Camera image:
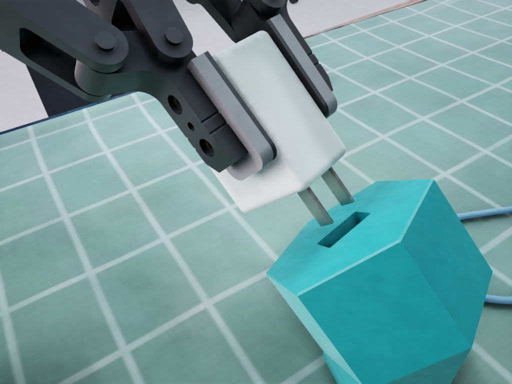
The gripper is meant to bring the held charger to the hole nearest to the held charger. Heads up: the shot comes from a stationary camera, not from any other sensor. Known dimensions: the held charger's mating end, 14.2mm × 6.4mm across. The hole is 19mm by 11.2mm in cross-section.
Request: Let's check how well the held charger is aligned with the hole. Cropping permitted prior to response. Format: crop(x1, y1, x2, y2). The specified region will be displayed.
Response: crop(220, 100, 440, 320)
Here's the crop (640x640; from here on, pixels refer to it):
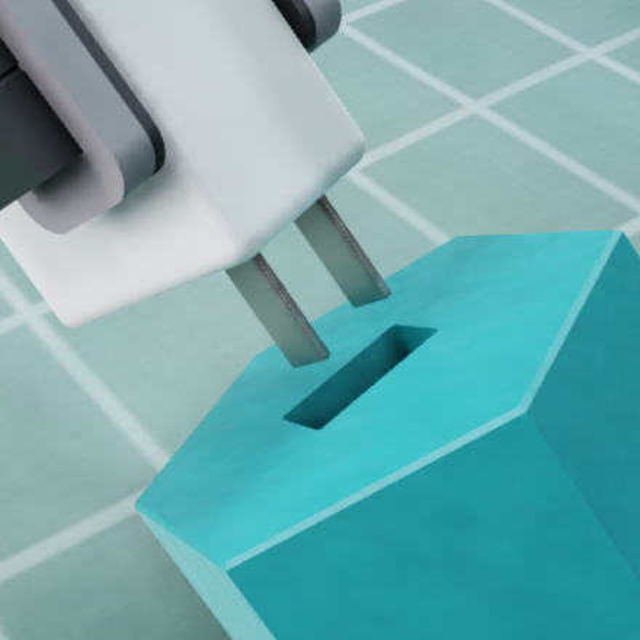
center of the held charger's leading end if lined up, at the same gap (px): (334, 340)
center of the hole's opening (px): (358, 375)
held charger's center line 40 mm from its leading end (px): (150, 54)
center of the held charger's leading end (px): (343, 331)
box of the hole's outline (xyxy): [280, 324, 439, 431]

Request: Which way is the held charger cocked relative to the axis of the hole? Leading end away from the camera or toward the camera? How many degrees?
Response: toward, 3°

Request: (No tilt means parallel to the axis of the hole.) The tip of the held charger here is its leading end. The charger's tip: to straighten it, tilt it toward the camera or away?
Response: Away, by 3°.
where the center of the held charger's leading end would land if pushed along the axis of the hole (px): (367, 365)
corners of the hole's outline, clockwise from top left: (280, 418), (393, 324), (439, 329), (318, 431)
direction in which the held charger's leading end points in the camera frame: [0.58, 0.81, 0.11]

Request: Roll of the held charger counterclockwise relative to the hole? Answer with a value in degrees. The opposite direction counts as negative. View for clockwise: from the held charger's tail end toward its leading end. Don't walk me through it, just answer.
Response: +19

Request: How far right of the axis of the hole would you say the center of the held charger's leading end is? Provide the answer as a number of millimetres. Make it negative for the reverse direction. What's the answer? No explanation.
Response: +1.5

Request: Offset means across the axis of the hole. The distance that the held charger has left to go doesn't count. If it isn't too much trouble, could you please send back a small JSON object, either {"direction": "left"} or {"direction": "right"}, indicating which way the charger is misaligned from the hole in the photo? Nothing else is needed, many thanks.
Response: {"direction": "right"}
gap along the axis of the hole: 5.1 mm

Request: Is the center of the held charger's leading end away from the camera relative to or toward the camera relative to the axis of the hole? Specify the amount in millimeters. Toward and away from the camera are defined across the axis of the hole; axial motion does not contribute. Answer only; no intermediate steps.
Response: away, 1.1 mm
